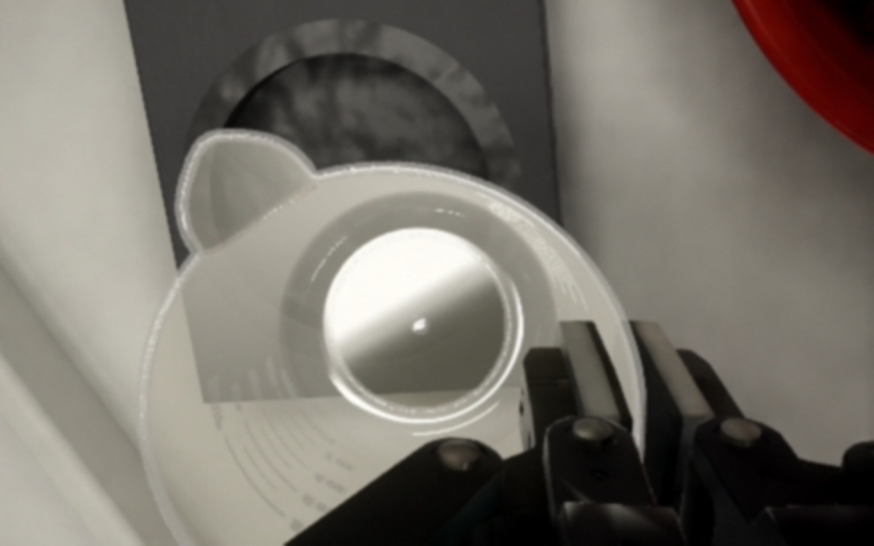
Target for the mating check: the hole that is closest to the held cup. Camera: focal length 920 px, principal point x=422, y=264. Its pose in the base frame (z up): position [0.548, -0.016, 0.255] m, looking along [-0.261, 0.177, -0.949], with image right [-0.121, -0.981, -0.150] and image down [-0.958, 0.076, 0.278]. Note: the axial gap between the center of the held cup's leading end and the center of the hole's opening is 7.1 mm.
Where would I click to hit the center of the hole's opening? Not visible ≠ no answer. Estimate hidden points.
x=347, y=200
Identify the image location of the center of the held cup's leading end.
x=419, y=324
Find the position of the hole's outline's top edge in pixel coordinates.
x=343, y=53
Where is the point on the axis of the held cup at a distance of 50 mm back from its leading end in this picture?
x=404, y=369
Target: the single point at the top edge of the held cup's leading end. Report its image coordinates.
x=420, y=212
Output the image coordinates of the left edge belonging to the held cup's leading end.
x=308, y=320
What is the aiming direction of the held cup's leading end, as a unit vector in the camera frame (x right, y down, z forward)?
[0.06, -0.11, 0.99]
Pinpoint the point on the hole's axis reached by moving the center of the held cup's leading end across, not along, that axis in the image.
x=340, y=206
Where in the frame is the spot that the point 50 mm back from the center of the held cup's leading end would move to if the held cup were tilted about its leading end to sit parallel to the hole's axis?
x=381, y=408
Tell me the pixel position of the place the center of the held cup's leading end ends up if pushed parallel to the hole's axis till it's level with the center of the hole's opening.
x=423, y=315
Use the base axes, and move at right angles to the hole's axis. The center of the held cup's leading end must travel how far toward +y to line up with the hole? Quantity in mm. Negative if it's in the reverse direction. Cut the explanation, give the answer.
15.8
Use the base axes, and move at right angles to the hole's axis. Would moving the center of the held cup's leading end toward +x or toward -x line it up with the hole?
+x
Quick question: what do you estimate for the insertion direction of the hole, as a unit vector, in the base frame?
[0.00, 0.00, -1.00]
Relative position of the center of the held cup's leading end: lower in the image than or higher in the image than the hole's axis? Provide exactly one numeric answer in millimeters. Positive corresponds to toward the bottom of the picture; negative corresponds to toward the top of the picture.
29.8
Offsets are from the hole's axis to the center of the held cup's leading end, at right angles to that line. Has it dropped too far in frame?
Yes
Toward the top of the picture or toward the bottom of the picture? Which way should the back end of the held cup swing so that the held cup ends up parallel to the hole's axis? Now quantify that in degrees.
Down, 9.7°
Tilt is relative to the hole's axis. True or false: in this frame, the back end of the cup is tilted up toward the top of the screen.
True
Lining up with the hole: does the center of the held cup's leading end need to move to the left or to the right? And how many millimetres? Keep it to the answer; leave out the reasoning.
Left, 19.6 mm
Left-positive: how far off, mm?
-19.6 mm
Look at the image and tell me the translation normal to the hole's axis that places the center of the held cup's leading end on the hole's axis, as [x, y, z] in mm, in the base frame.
[32.0, 15.8, 0.0]
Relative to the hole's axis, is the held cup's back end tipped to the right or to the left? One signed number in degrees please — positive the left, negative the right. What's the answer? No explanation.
-5.2
